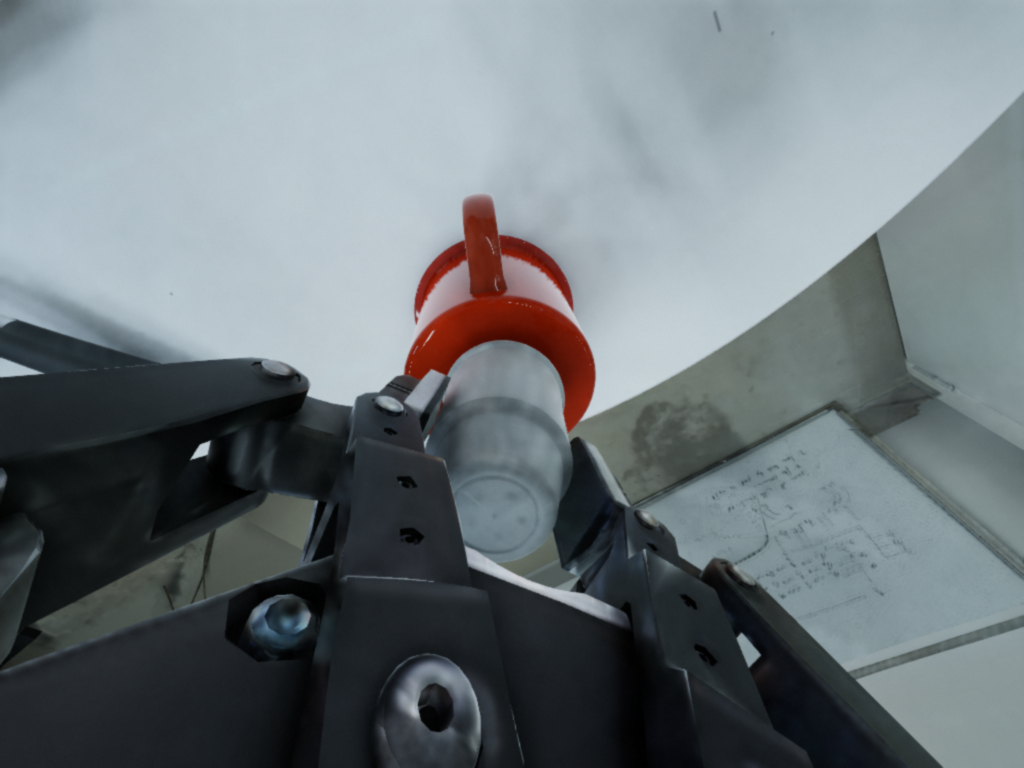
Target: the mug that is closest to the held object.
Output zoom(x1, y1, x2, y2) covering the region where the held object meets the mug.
zoom(90, 178, 680, 768)
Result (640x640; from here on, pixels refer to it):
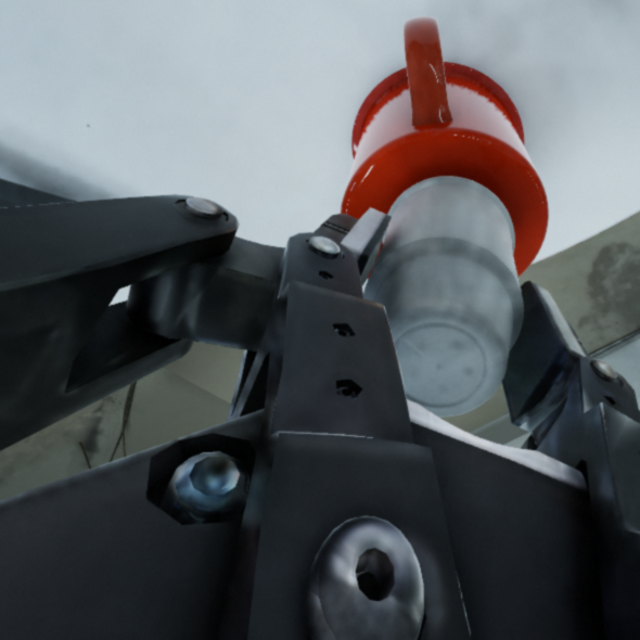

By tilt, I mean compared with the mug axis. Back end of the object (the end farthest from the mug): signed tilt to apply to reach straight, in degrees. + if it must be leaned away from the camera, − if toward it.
14°

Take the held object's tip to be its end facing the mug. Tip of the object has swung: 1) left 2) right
2

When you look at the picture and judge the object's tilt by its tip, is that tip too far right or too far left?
The tip is too far right.

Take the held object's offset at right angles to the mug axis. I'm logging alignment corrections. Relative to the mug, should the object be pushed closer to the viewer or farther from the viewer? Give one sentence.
It should be pushed farther from the viewer.
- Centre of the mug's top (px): (445, 231)
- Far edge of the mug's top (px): (450, 307)
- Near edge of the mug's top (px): (438, 134)
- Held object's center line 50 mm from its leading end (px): (441, 311)
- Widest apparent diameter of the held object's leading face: 130 px
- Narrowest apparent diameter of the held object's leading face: 121 px
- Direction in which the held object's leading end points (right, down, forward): [0.02, -0.31, 0.95]
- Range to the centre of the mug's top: 16.3 cm
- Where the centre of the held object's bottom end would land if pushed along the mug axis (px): (447, 222)
